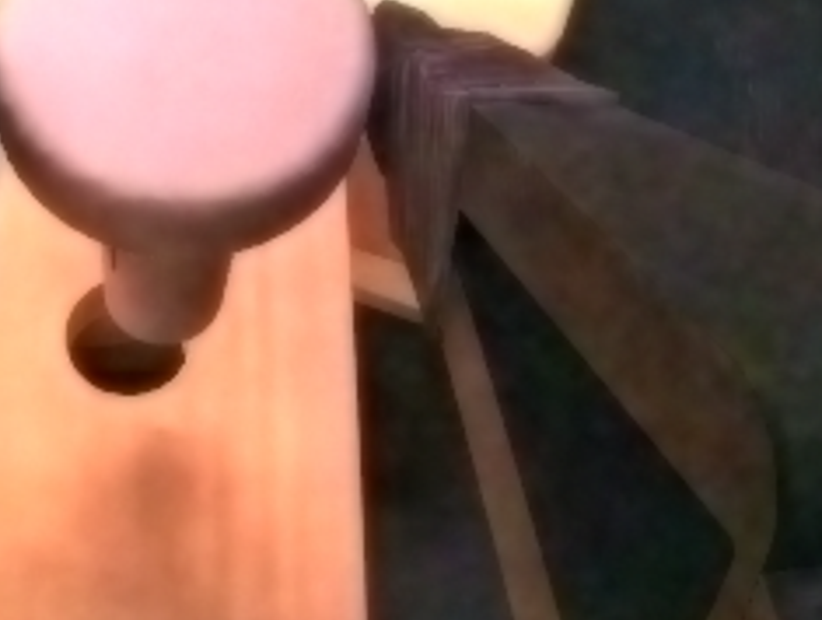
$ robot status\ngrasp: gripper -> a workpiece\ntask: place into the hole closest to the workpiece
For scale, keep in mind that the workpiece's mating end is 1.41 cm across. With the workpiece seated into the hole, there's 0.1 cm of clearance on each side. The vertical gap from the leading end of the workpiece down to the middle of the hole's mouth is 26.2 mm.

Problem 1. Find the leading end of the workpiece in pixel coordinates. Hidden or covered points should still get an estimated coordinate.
(163, 291)
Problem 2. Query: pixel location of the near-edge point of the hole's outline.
(123, 395)
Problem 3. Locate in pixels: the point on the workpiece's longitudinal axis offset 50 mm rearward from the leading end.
(182, 66)
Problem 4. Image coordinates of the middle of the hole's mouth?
(128, 336)
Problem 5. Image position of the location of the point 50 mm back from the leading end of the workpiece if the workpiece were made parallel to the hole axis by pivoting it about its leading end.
(185, 73)
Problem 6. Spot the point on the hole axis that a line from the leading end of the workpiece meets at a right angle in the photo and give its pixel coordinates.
(132, 256)
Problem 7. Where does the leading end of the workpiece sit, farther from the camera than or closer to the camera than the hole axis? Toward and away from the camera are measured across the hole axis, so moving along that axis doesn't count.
Closer
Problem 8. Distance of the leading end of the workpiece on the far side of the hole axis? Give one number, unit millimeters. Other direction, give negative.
-4
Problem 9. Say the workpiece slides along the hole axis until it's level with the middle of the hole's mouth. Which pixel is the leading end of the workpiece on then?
(155, 367)
